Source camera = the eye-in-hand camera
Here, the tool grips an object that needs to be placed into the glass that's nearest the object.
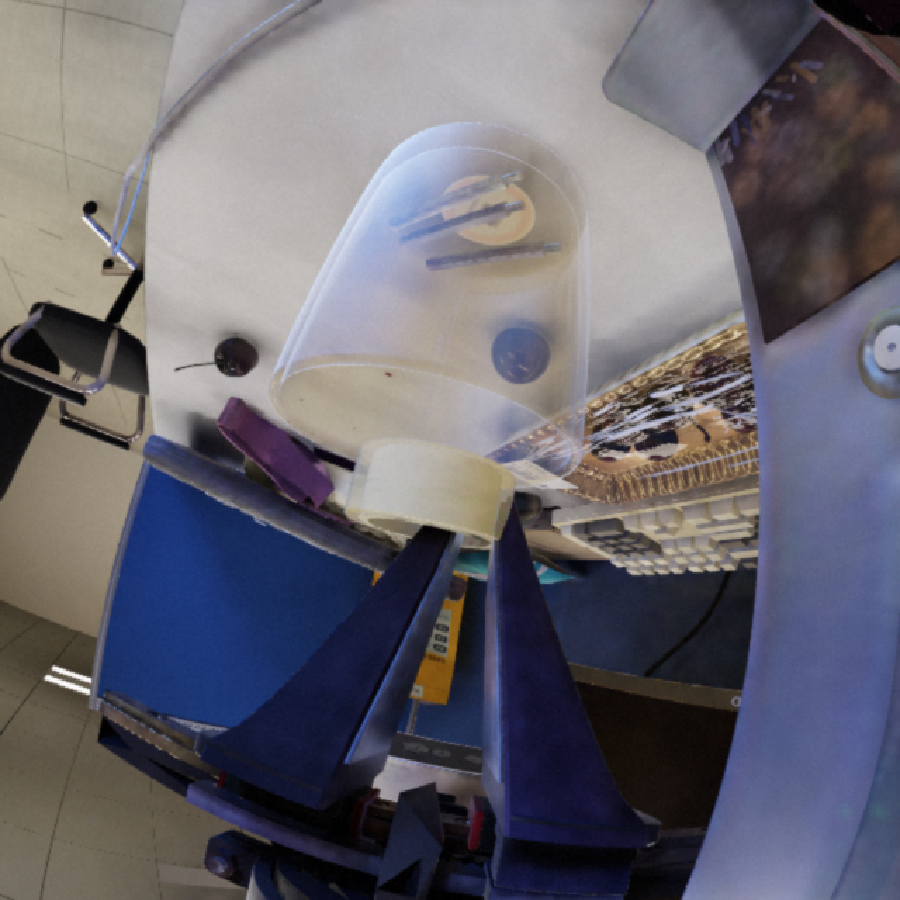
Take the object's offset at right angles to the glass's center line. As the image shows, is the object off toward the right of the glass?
Yes
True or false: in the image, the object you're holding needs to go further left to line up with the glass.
True
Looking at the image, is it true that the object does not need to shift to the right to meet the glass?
Yes
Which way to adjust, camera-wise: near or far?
Near.
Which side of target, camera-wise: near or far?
Far.
